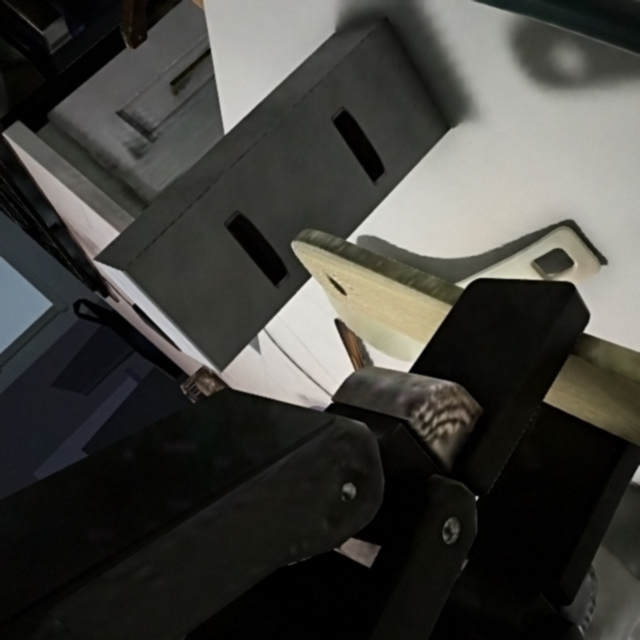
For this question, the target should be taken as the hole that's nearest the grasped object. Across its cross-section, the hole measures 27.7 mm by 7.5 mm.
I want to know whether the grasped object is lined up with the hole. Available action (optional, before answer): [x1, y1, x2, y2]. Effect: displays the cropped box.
[140, 50, 520, 430]
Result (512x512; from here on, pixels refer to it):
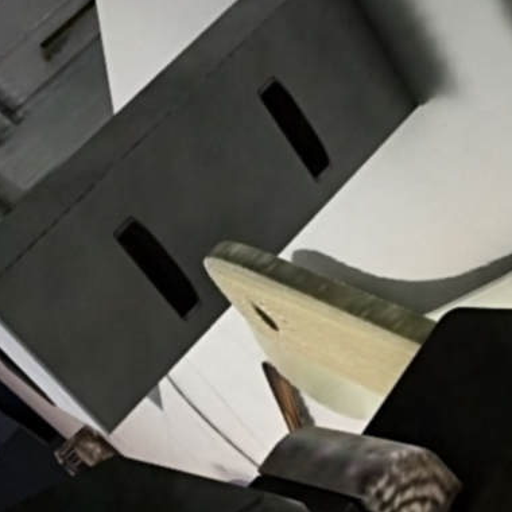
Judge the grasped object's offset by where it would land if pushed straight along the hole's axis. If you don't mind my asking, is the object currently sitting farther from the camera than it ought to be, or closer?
farther
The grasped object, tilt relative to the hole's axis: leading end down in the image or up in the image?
Up
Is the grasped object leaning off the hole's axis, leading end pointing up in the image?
Yes
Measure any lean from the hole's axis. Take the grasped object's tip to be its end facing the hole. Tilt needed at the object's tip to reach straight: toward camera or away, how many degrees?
Toward, 4°
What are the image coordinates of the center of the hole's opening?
(160, 268)
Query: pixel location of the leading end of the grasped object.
(229, 282)
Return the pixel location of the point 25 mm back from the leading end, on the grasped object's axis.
(283, 304)
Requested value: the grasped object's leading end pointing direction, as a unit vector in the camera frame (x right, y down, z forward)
[-0.44, -0.25, 0.86]
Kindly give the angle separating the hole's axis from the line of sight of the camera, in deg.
27
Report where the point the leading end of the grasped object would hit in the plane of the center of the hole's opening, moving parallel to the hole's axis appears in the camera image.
(169, 271)
